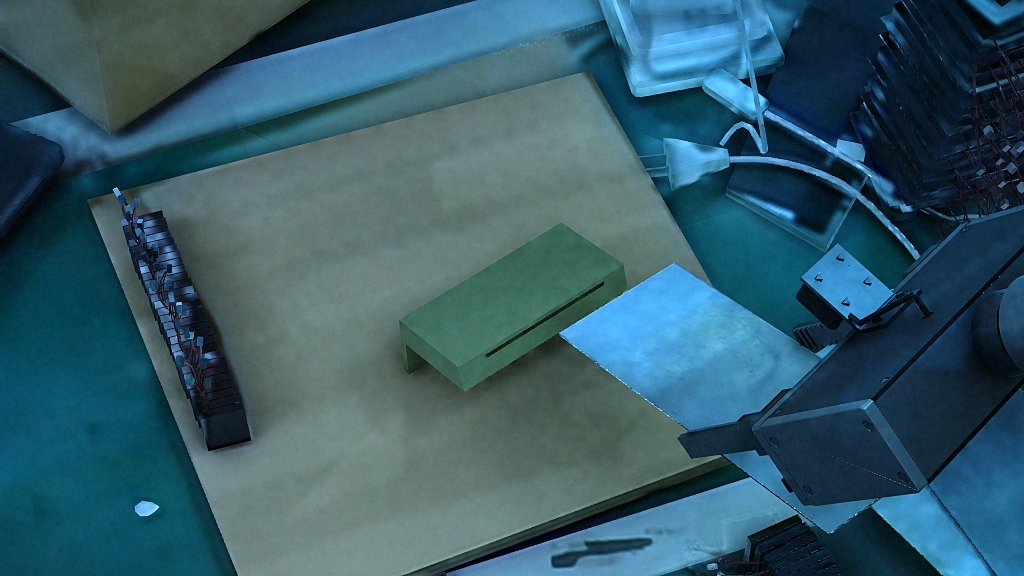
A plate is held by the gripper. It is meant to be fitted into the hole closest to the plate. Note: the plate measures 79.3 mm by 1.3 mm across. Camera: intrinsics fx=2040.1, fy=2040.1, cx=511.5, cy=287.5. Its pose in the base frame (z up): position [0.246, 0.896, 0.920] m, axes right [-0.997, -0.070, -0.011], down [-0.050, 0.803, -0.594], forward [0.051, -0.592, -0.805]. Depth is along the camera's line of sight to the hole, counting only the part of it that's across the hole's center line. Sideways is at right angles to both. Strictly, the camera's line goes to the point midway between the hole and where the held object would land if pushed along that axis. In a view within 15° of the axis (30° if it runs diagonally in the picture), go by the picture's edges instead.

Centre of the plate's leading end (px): (617,298)
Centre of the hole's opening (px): (545,319)
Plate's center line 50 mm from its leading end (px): (677,339)
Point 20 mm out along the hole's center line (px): (568,335)
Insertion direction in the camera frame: [-0.58, -0.42, 0.69]
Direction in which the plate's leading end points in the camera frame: [-0.58, -0.42, 0.70]
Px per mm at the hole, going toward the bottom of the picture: 1.9
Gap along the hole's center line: 27.3 mm
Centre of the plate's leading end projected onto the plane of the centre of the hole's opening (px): (586,276)
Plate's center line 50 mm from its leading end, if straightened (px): (678,339)
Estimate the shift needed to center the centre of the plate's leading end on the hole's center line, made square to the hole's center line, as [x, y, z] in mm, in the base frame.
[20.3, 22.5, -10.0]
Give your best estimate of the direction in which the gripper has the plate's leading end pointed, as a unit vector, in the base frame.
[0.63, -0.71, -0.30]
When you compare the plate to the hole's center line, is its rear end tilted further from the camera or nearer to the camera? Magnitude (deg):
0 degrees
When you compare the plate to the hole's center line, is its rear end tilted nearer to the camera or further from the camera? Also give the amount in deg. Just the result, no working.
0 degrees
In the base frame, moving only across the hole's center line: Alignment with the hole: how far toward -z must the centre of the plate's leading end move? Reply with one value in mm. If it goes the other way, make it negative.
10.0
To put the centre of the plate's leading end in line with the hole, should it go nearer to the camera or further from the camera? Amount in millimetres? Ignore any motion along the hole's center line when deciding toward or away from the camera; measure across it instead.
Nearer, 6.4 mm
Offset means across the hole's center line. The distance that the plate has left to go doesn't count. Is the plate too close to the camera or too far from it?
Too far
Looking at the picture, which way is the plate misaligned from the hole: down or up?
Up
